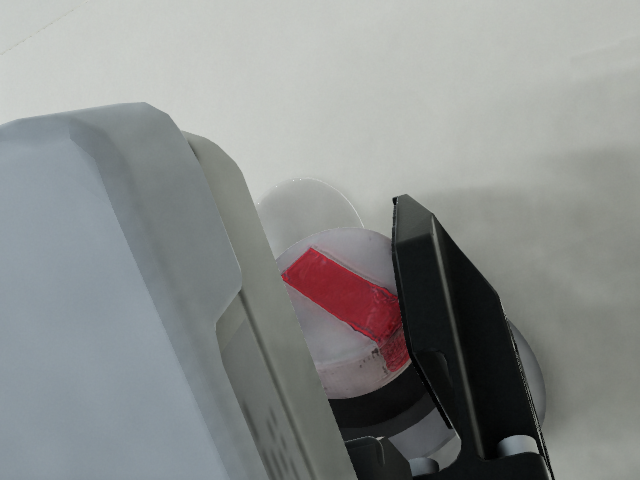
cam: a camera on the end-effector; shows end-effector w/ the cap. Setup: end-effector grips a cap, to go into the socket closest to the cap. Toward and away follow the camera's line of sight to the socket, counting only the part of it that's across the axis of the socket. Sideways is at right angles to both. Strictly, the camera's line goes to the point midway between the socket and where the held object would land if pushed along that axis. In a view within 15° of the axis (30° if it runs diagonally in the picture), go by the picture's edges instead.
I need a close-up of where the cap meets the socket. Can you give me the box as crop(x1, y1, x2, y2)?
crop(220, 160, 540, 480)
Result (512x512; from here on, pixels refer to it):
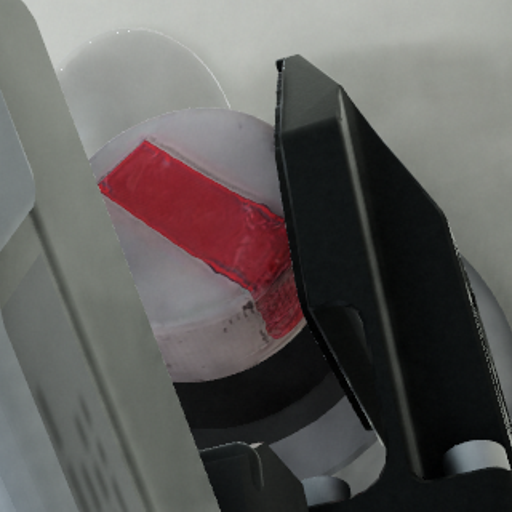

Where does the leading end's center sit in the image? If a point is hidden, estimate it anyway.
(204, 263)

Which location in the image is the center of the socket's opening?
(222, 300)

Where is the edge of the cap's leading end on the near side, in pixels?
(256, 365)

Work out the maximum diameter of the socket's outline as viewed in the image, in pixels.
273 px

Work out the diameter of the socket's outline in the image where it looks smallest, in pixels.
229 px

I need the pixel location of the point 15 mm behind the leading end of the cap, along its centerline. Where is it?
(174, 205)

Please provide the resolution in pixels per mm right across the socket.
6.5

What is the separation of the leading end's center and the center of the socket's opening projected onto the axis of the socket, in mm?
8 mm

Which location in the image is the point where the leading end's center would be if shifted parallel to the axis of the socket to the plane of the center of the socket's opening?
(217, 290)

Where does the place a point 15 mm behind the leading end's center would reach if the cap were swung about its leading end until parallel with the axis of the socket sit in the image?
(174, 207)

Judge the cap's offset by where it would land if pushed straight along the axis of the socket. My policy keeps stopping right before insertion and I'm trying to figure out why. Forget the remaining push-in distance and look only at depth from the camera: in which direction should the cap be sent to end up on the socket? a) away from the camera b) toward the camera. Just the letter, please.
b

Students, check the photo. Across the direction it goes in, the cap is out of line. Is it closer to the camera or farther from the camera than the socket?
Farther

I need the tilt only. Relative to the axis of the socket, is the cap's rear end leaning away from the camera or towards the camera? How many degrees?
Away, 1°
